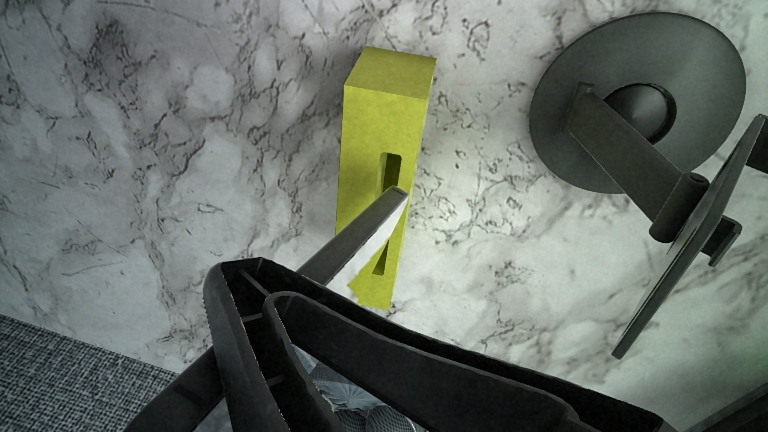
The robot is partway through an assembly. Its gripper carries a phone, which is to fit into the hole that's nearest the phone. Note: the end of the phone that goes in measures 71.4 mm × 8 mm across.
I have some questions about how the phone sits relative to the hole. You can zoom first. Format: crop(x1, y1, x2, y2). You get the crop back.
crop(110, 12, 530, 432)
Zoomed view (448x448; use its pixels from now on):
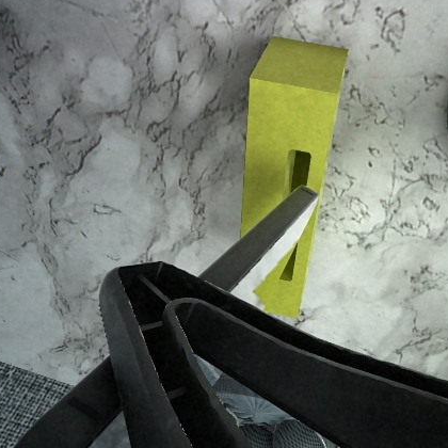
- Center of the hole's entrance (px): [290, 221]
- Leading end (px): [278, 258]
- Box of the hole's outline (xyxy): [272, 148, 311, 281]
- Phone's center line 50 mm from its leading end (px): [227, 318]
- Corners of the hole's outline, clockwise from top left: [288, 148], [311, 152], [291, 281], [272, 277]
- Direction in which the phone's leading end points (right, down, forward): [0.29, -0.30, 0.91]
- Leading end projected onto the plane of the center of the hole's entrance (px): [289, 220]
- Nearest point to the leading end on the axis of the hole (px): [279, 260]
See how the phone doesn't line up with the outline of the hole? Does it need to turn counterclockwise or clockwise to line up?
counterclockwise
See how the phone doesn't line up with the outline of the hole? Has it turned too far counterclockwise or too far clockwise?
clockwise
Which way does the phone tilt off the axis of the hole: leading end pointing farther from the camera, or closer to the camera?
Farther
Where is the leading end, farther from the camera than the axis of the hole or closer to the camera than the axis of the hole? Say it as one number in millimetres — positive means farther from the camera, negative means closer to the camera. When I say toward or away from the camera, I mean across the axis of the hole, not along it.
-1
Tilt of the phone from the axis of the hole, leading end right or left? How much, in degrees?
Right, 12°
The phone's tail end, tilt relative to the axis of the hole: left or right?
Left
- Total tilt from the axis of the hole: 22°
